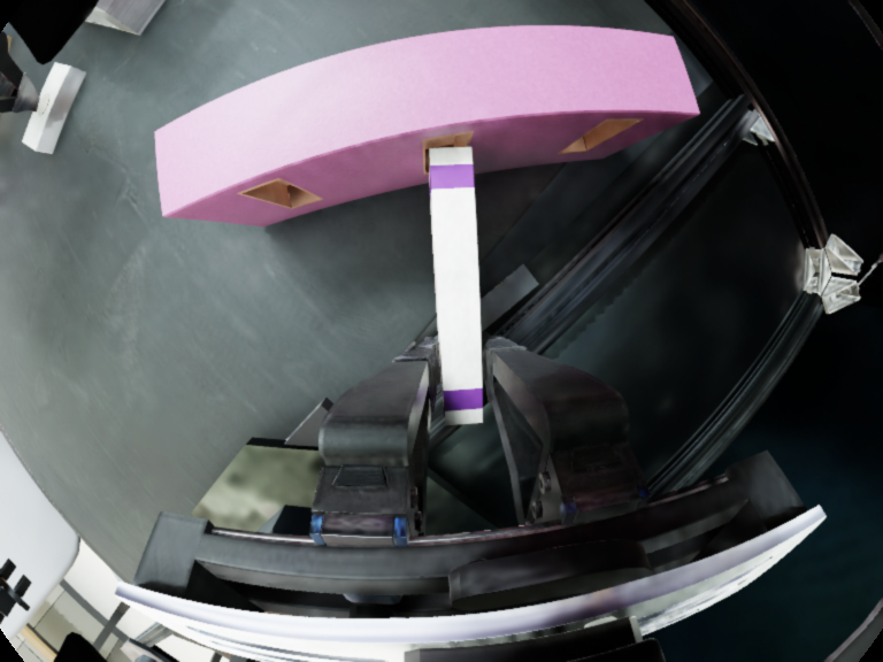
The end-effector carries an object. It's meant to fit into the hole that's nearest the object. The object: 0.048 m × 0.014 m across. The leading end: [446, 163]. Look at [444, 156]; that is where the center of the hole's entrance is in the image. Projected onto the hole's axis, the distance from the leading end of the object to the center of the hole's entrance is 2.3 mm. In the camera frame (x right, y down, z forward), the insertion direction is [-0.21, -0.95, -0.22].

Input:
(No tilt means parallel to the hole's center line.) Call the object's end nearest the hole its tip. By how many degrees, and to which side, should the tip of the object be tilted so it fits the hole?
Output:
8.7° to the left
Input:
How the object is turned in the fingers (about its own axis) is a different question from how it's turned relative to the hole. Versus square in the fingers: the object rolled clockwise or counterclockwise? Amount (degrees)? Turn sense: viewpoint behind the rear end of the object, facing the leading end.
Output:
0.1° clockwise
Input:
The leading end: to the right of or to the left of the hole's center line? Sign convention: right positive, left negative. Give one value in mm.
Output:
0.3
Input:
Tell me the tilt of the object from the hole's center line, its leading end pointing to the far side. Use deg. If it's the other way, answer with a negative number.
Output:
-0.1
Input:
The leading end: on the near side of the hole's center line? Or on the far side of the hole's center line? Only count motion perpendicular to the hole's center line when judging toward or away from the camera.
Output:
far side
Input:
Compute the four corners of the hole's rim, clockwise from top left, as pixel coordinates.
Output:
[424, 141], [471, 133], [458, 166], [425, 173]
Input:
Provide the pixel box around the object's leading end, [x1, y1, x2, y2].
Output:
[428, 146, 472, 175]
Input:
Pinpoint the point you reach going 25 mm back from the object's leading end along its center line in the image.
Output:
[450, 225]
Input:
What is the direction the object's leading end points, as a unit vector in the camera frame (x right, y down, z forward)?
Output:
[-0.06, -0.97, -0.23]
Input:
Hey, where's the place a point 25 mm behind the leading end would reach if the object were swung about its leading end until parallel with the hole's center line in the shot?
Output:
[460, 224]
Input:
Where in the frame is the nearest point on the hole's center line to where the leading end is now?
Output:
[445, 161]
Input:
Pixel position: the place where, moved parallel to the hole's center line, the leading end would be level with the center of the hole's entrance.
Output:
[445, 157]
